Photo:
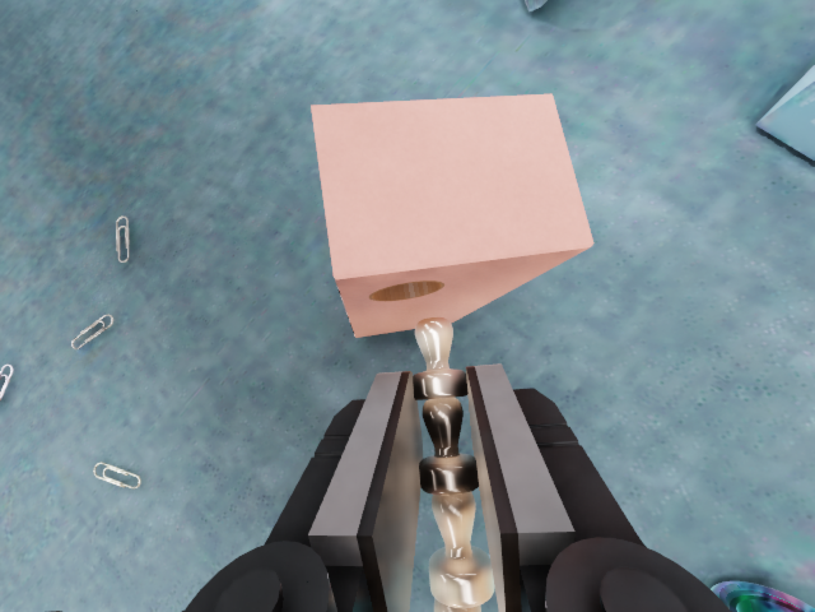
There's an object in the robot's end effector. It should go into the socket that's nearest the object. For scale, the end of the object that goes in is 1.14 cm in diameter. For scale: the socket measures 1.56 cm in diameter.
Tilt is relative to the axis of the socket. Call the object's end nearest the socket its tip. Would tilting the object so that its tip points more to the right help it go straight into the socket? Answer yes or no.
no

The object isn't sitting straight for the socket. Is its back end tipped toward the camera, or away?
Toward

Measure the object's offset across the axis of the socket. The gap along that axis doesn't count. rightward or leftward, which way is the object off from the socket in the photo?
rightward
